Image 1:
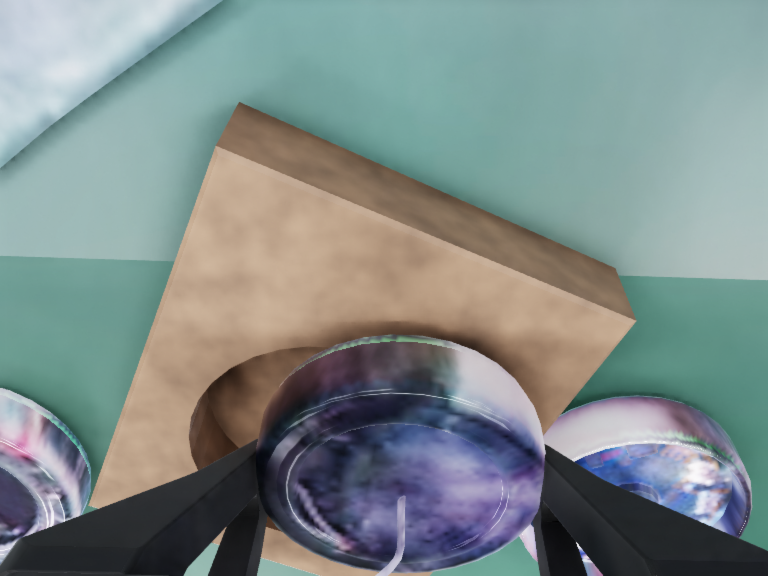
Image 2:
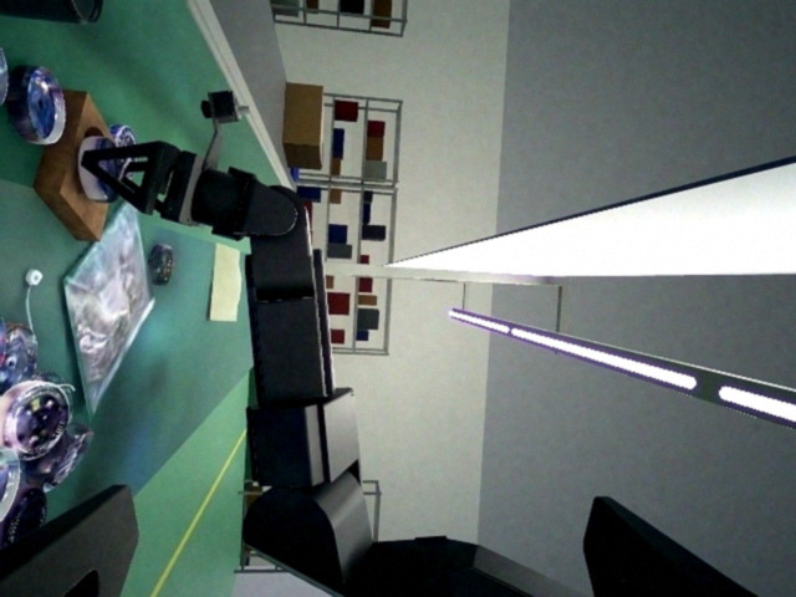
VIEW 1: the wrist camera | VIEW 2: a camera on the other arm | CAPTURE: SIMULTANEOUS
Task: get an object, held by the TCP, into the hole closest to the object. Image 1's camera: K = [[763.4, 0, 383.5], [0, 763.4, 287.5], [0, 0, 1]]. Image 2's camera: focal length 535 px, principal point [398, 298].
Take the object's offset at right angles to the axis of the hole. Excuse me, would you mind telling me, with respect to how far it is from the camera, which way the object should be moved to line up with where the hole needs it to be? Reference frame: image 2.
Farther from the camera
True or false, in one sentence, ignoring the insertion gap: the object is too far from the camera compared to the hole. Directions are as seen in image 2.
False, it is not too far from the camera.
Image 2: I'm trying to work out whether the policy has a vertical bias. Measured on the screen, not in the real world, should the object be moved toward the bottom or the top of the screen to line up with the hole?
Top
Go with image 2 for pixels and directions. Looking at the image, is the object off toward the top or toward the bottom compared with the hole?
It's off toward the bottom of the image.
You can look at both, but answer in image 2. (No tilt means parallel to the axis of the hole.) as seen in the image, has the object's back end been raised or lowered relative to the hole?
it's been raised.
